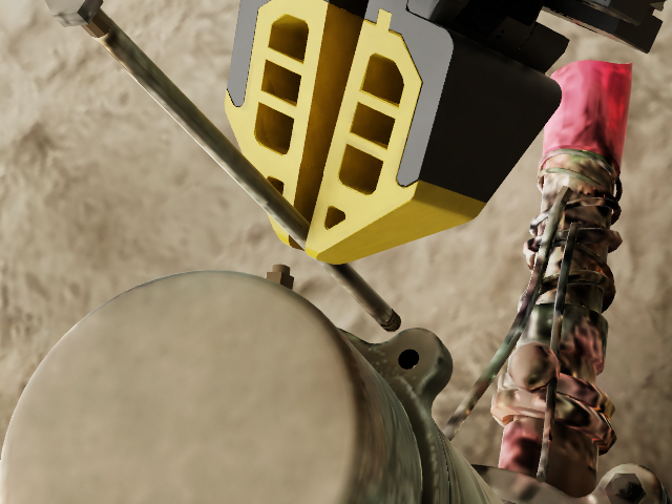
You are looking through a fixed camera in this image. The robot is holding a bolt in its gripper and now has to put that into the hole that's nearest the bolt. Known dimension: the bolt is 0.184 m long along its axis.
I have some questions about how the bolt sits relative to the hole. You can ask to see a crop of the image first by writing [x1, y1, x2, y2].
[340, 250, 460, 370]
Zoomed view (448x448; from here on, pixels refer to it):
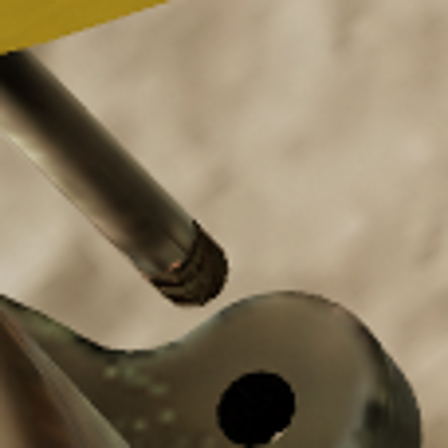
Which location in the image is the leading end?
(196, 275)
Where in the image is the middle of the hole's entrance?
(256, 409)
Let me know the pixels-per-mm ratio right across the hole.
13.3
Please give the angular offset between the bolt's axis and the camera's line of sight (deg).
29
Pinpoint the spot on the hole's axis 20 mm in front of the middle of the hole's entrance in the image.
(167, 302)
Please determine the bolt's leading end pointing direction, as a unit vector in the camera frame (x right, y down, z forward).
[0.36, 0.38, 0.85]
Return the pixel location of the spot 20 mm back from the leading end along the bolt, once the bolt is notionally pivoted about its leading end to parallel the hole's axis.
(102, 161)
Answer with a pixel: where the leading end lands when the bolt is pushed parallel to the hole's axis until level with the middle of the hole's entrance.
(296, 398)
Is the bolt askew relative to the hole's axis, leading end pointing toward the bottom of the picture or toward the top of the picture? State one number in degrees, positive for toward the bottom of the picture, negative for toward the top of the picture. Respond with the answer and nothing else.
-2
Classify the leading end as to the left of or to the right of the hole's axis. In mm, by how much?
3 mm right
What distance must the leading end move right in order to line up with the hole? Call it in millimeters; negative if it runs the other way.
-3
